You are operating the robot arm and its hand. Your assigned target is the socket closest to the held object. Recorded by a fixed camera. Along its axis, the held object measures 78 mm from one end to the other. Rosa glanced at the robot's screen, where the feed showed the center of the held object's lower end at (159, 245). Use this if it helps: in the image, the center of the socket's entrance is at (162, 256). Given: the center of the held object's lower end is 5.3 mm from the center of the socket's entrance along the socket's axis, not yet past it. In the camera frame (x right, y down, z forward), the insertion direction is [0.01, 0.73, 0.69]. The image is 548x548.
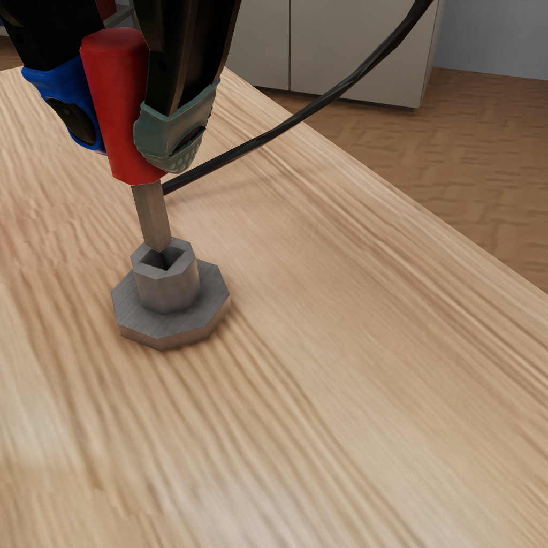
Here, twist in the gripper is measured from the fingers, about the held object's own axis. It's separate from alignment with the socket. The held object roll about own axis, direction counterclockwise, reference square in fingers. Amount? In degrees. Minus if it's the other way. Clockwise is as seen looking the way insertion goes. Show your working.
Across its bottom, its midline runs from (152, 251) to (166, 240)
Square in the fingers, that would run from (154, 251) to (164, 240)
So it's rolled about 10° clockwise
Final answer: -10

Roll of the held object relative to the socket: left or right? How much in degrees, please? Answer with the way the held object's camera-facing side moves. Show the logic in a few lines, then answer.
Across its bottom, its midline runs from (152, 251) to (166, 240)
Matched to the socket, that would run from (154, 251) to (164, 240)
So it's rolled about 11° left
Final answer: 11° left

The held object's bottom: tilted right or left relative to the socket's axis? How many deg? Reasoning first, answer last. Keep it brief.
Bottom at (159, 245)
50 mm back along its center line: (133, 127)
If it were straight, that would be at (135, 127)
The difference has a component of 2.4 px left
At about 3.19 px/mm, that's 2.4 / 3.19 = 0.8 mm
Its top leans asin(0.8 / 50) = 1° that way, so its bottom points right
Final answer: 1° right
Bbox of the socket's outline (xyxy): [140, 243, 184, 270]
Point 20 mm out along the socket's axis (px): (154, 215)
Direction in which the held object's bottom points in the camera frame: [0.03, 0.72, 0.69]
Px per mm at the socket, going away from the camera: 1.7
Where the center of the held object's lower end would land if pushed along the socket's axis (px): (161, 256)
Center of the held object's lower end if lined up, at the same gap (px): (160, 245)
